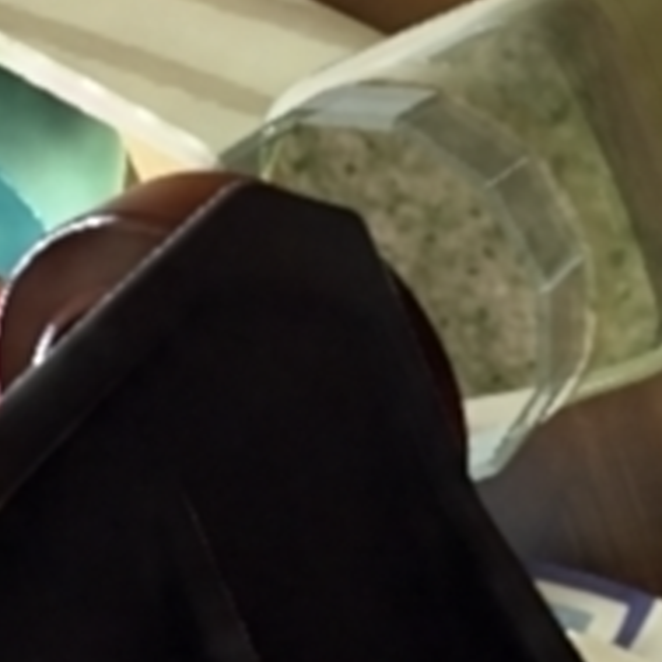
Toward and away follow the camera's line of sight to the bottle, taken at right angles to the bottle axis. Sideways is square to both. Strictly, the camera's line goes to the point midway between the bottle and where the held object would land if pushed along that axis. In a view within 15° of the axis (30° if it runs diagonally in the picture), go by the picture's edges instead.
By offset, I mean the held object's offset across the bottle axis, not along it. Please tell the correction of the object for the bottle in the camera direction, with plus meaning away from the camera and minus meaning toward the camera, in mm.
-9.9 mm

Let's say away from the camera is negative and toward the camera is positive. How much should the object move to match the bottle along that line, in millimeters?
+9.9 mm

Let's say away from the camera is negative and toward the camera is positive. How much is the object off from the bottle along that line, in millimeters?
-9.9 mm
